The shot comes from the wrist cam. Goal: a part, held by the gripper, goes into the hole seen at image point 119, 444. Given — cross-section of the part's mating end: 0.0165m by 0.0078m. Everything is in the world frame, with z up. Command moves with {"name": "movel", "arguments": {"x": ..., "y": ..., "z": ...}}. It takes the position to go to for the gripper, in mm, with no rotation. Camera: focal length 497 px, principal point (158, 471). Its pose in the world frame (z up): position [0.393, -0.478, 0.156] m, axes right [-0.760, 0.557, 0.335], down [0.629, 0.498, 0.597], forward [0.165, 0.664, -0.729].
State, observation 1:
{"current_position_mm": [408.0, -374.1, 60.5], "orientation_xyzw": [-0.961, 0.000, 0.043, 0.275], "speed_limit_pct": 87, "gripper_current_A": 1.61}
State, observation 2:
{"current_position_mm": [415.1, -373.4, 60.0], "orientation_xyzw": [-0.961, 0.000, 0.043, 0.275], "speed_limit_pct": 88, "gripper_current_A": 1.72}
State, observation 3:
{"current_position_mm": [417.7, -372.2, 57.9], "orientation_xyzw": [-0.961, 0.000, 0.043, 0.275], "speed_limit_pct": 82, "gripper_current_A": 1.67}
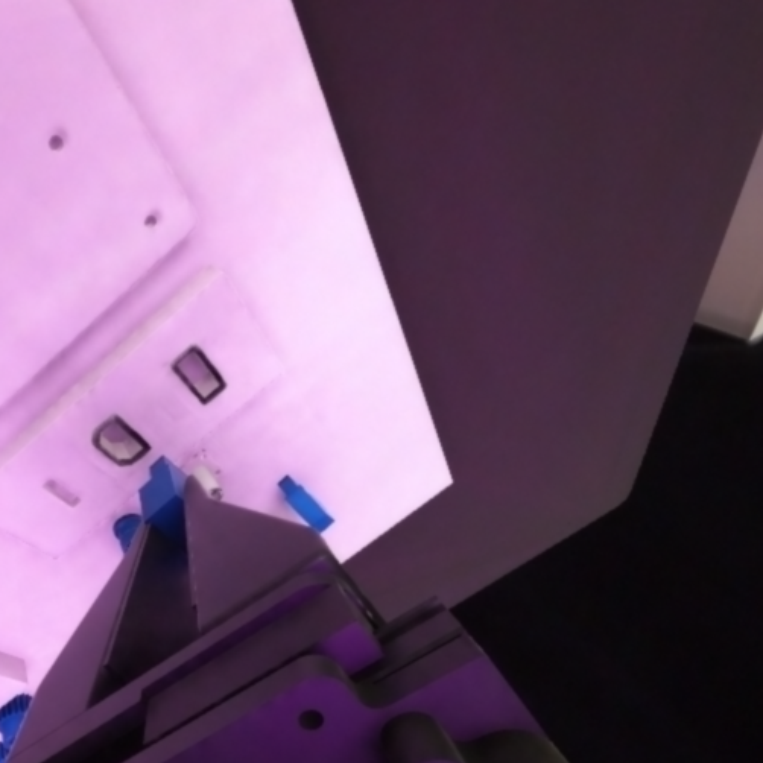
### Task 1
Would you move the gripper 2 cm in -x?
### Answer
{"name": "movel", "arguments": {"x": 397.7, "y": -372.2, "z": 57.9}}

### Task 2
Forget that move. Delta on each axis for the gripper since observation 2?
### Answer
[2.6, 1.2, -2.1]

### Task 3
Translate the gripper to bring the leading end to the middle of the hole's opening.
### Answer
{"name": "movel", "arguments": {"x": 427.8, "y": -373.1, "z": 27.9}}
